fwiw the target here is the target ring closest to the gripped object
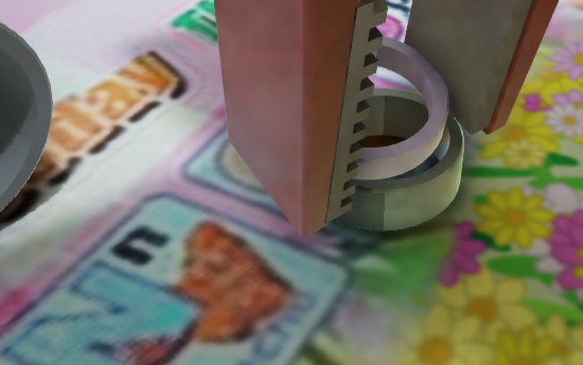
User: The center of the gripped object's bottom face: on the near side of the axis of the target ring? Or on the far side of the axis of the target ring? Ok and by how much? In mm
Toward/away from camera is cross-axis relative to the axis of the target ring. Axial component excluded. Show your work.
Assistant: Leading end at [363, 113], target ring at [385, 135]
Gap along the axis ≈ 5.9 mm
Pushed straight on, it lands at [362, 143]
Its miss has a component of 9.5 px to the near side
Scale that way ≈ 4.3 px/mm
Offset = 9.5 / 4.3 = 2.2 mm
Answer: 2.2 mm to the near side

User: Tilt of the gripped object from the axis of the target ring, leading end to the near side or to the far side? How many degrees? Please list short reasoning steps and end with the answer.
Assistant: Leading end at [363, 113]
10 mm back along its center line: [370, 68]
If it were straight, that would be at [365, 57]
The difference has a component of 9.0 px to the near side
At about 4.19 px/mm, that's 9.0 / 4.19 = 2.1 mm
Its back end leans asin(2.1 / 10) = 12° that way, so its leading end points to the far side
Answer: 12° to the far side

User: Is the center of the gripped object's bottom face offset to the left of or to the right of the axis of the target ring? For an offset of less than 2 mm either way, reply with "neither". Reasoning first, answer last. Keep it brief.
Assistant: Leading end at [363, 113], target ring at [385, 135]
Gap along the axis ≈ 5.9 mm
Pushed straight on, it lands at [362, 143]
Its miss has a component of 22.5 px left
Scale that way ≈ 6.67 px/mm
Offset = 22.5 / 6.67 = 3.4 mm
Answer: left

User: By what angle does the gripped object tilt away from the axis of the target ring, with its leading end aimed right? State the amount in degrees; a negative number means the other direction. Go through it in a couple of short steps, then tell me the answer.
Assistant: Leading end at [363, 113]
10 mm back along its center line: [370, 68]
If it were straight, that would be at [365, 57]
The difference has a component of 6.2 px right
At about 7.29 px/mm, that's 6.2 / 7.29 = 0.9 mm
Its back end leans asin(0.9 / 10) = 5° that way, so its leading end points left
Answer: -5
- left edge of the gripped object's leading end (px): [278, 106]
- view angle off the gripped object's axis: 39°
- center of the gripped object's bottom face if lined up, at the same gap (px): [386, 104]
